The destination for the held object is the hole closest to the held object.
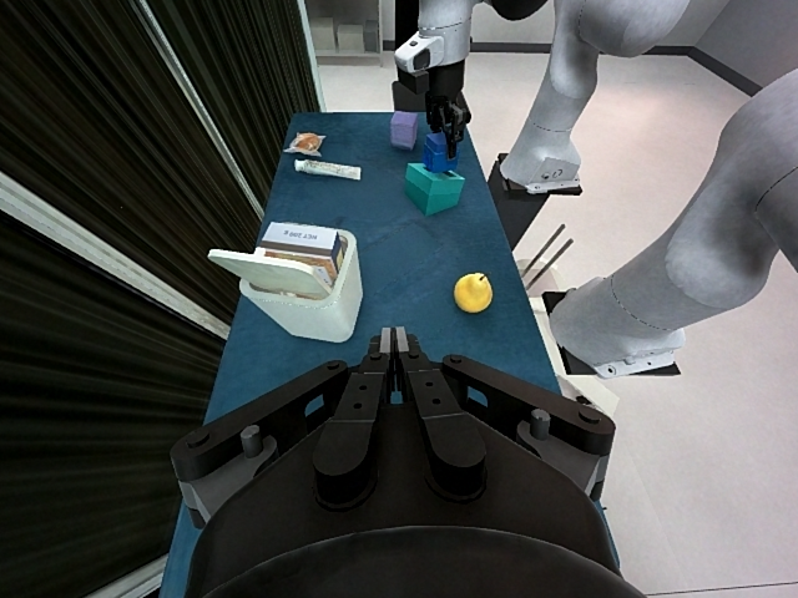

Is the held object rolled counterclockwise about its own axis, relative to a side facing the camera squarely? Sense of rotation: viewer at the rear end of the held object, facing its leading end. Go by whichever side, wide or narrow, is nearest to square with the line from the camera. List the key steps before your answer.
Across its leading end, its midline runs from (427, 167) to (450, 163)
Square to the camera, that would run from (426, 164) to (452, 166)
So it's rolled about 31° counterclockwise
Final answer: Yes

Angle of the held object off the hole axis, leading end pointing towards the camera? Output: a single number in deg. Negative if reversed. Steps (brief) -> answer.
If it were straight, the held object would be seen about 76° from end-on
It's seen about 65° from end-on
Its rear end leans 76 - 65 = 11° closer to the camera, so its leading end points farther from the camera
Final answer: -11

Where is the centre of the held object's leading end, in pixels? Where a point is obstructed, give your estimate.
(439, 165)

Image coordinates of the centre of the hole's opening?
(439, 172)

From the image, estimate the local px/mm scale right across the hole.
0.4

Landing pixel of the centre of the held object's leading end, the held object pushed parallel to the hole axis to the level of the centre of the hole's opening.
(437, 170)

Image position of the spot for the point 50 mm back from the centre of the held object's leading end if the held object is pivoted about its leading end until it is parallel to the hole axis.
(445, 142)
